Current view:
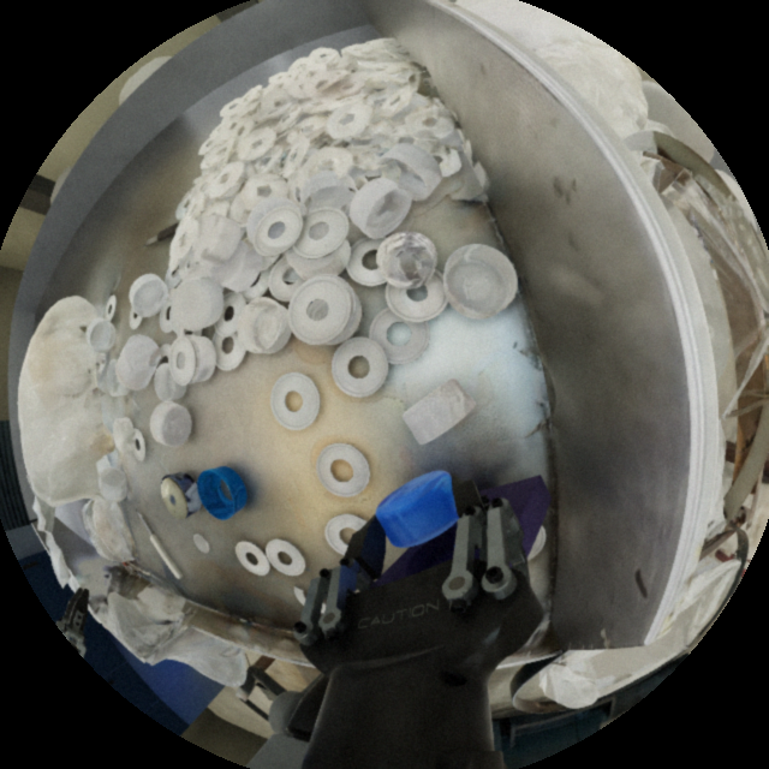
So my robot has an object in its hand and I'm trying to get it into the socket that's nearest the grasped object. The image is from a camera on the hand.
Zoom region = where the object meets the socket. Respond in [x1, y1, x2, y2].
[360, 460, 510, 610]
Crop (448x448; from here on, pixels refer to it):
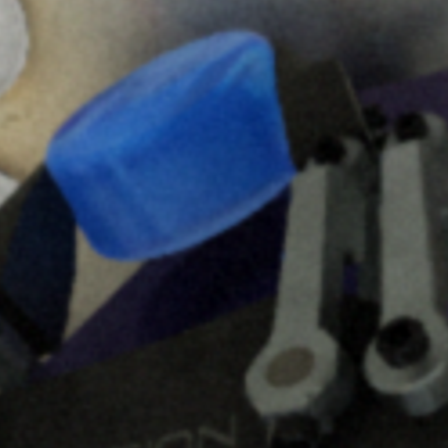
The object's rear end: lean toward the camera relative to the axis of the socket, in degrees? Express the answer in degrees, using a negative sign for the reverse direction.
0
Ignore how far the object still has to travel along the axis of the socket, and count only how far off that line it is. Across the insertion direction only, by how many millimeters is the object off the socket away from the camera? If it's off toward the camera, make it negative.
+19.1 mm
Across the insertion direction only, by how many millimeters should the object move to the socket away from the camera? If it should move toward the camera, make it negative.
-19.1 mm
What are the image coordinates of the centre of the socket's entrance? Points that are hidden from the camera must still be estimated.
[259, 276]
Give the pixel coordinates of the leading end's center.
[203, 180]
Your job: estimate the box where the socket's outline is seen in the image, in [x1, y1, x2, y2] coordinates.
[134, 187, 390, 377]
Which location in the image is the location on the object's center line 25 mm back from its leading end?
[150, 92]
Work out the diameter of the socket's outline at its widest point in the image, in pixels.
288 px
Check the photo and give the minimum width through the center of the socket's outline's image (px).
137 px
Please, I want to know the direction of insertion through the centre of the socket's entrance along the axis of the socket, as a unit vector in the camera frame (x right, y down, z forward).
[0.51, 0.85, -0.10]
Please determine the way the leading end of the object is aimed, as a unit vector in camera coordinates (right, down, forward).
[0.50, 0.86, -0.11]
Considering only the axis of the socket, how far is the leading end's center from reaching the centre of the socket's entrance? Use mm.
18.7 mm
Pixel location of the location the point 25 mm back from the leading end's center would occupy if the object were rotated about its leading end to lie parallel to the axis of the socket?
[147, 93]
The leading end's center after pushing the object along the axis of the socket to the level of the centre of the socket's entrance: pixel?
[242, 240]
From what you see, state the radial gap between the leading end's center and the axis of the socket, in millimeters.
19.2 mm
